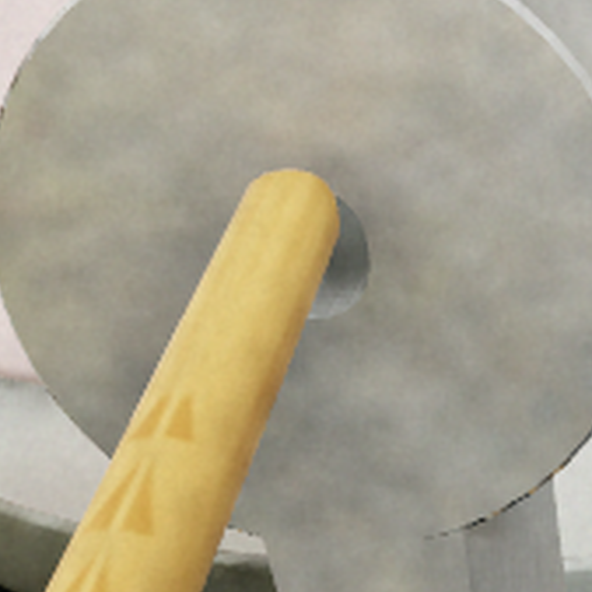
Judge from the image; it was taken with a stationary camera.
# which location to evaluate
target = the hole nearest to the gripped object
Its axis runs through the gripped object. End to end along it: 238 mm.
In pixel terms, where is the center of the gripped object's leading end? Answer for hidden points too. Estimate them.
(295,204)
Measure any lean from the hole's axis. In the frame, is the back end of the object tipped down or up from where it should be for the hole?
down
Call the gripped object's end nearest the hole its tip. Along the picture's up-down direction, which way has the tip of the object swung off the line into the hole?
Upward
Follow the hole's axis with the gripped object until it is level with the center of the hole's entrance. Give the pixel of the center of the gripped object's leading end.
(297,202)
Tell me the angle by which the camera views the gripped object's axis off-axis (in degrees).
34
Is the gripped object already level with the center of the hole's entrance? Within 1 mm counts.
yes
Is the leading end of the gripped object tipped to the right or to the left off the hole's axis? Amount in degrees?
1 deg left
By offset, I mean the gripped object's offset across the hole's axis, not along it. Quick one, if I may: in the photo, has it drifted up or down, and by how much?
Up, 3.9 mm
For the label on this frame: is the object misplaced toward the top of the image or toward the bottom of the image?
Top
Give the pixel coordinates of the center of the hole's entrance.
(298,253)
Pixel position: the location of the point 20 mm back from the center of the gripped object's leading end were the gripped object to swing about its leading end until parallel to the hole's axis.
(217,322)
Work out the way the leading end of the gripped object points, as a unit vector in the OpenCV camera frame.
[0.28, -0.50, 0.82]
